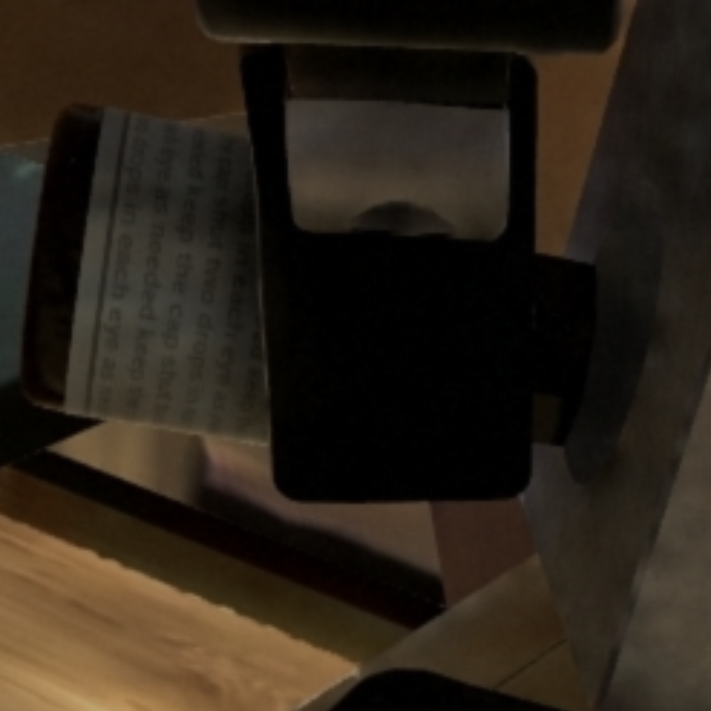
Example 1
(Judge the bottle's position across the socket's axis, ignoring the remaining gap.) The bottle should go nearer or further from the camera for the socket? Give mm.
Nearer, 2 mm.
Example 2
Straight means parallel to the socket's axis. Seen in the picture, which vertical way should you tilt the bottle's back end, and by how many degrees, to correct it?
Up, 3°
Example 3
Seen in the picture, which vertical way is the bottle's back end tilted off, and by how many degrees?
Down, 3°
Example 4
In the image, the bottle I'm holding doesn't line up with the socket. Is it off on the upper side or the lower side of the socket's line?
lower
